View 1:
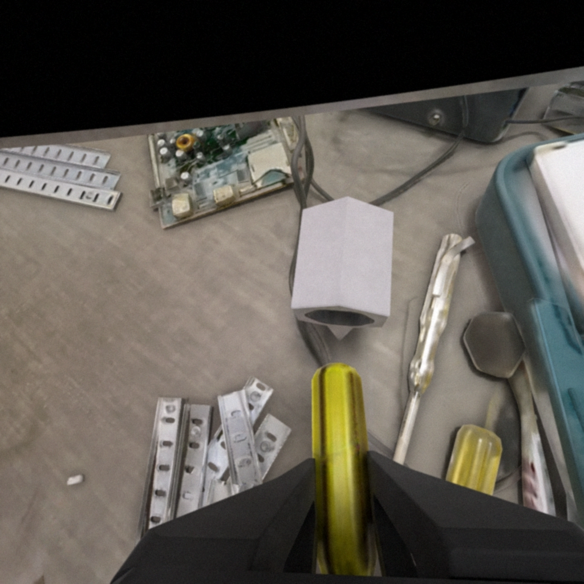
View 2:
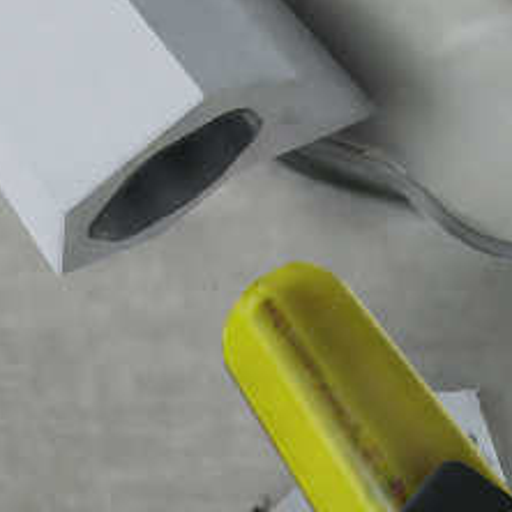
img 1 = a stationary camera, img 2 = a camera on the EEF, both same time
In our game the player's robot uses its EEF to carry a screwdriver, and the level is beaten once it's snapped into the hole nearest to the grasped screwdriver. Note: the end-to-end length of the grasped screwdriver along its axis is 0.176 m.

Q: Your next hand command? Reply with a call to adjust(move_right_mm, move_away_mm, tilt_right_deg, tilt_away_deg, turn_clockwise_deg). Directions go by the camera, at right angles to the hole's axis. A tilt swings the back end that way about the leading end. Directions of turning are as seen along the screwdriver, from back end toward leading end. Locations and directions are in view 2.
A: adjust(0.6, 0.4, 0, 14, 0)
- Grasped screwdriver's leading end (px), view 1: x=334, y=365
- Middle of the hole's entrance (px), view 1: x=339, y=318
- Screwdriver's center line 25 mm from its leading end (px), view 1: x=339, y=432
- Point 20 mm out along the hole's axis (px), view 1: x=335, y=366
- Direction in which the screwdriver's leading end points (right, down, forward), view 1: [-0.01, -0.88, 0.47]
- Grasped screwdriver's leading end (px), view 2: x=259, y=289
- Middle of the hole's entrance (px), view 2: x=180, y=176
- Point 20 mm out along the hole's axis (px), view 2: x=265, y=291
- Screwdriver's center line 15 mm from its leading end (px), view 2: x=328, y=382
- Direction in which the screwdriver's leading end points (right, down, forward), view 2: [-0.58, -0.61, 0.54]
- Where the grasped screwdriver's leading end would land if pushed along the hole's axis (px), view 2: x=176, y=178
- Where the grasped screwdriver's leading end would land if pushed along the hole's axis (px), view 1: x=338, y=318
